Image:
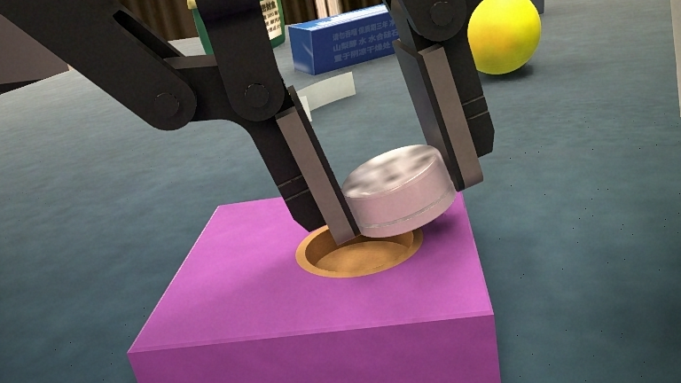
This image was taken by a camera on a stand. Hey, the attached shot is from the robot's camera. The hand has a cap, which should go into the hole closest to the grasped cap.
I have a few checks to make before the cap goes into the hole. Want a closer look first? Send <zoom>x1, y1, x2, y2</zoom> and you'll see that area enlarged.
<zoom>240, 53, 570, 383</zoom>
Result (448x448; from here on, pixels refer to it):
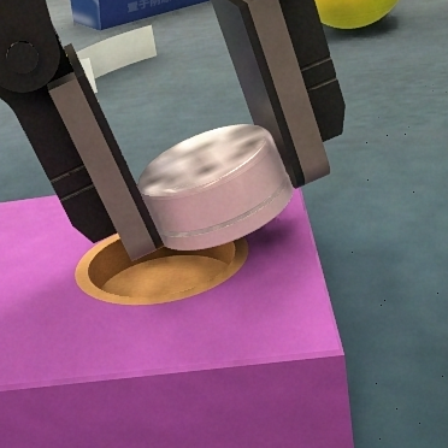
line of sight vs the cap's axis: 66.1 deg
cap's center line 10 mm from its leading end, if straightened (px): [216, 162]
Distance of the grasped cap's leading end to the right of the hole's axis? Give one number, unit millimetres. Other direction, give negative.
13.6
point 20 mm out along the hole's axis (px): [143, 164]
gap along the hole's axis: 7.7 mm
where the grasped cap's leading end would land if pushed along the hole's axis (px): [229, 246]
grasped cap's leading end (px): [224, 210]
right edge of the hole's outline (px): [234, 245]
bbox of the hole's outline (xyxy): [88, 224, 235, 297]
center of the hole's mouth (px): [161, 258]
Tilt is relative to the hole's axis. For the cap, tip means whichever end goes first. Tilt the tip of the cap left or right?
Left
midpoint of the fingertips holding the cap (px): [207, 171]
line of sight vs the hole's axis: 63.0 deg
